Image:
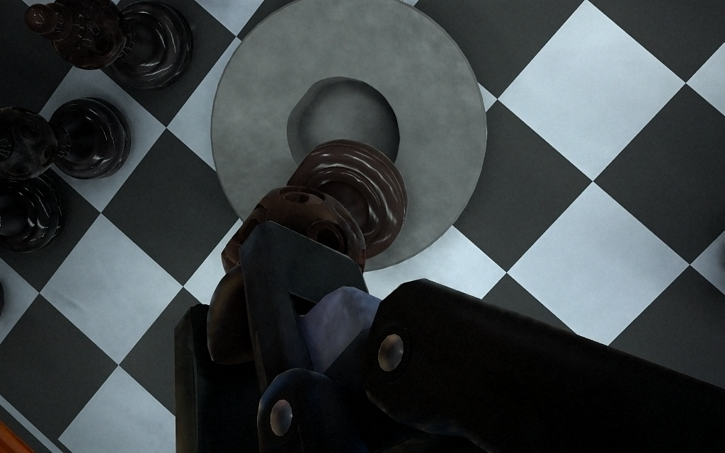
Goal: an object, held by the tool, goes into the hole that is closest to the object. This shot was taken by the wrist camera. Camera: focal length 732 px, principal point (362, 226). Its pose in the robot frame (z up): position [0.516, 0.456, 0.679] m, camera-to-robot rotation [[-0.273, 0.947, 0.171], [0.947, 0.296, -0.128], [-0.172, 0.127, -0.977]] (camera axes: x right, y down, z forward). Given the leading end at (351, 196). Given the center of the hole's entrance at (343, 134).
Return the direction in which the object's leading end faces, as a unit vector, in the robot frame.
[-0.18, -0.02, -0.98]
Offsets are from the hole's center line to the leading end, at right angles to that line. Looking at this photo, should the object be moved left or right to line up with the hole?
It should be moved left.
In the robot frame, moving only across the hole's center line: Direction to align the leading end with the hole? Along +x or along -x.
-x
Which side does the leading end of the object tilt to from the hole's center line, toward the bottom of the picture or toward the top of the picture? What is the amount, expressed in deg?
up, 10°
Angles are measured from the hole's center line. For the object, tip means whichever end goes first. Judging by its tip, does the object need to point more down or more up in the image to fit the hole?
down
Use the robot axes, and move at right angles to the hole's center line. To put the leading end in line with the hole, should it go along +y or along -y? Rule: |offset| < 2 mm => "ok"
-y
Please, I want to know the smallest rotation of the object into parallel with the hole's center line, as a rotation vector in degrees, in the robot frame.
[1, -11, 0]
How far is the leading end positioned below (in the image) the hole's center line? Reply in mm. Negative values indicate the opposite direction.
+16.0
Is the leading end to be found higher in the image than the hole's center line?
no
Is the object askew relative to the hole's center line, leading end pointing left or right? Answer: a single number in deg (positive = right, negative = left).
+2
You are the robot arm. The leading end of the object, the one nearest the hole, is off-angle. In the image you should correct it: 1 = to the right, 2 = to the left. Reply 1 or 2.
2
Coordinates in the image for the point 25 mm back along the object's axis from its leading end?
(327, 225)
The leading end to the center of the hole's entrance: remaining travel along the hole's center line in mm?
Can't tell exactly from nearly end-on: about 7 to 29 mm. A look from the side would settle it.
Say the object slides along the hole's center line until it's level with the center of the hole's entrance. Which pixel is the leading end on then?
(360, 192)
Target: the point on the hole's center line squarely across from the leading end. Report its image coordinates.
(332, 135)
